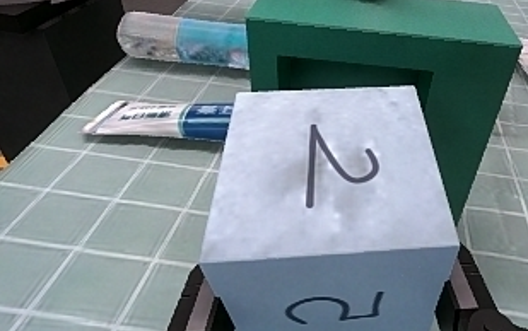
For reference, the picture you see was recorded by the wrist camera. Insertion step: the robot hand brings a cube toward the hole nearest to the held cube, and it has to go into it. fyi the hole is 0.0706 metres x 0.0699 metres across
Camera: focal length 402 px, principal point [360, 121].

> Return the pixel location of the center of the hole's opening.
[349, 125]

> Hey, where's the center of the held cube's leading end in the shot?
[330, 148]

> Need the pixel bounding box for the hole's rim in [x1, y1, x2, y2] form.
[276, 55, 433, 181]

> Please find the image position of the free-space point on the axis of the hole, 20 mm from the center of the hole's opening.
[347, 151]

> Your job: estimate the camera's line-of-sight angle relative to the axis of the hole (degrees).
37°

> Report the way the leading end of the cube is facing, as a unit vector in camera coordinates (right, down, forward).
[-0.08, -0.68, 0.73]

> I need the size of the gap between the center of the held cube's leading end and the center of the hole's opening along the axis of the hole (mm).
23.1 mm

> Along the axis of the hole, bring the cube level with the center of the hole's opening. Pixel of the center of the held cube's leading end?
[334, 118]

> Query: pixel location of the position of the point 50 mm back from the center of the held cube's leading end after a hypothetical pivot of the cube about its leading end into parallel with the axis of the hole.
[315, 241]

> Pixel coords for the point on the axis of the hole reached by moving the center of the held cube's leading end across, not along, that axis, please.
[346, 155]

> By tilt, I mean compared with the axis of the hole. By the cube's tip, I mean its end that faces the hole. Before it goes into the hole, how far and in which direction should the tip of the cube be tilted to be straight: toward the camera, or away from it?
6° away from the camera

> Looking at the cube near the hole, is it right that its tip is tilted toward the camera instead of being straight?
Yes

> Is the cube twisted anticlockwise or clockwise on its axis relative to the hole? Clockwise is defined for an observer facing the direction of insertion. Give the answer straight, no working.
Anticlockwise

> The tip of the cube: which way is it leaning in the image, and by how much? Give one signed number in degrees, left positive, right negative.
8°

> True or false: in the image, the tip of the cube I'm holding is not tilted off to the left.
False

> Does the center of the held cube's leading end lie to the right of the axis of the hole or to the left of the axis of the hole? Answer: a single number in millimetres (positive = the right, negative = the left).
-7.7

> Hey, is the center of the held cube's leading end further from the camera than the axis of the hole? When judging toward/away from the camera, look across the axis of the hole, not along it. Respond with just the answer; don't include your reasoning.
No
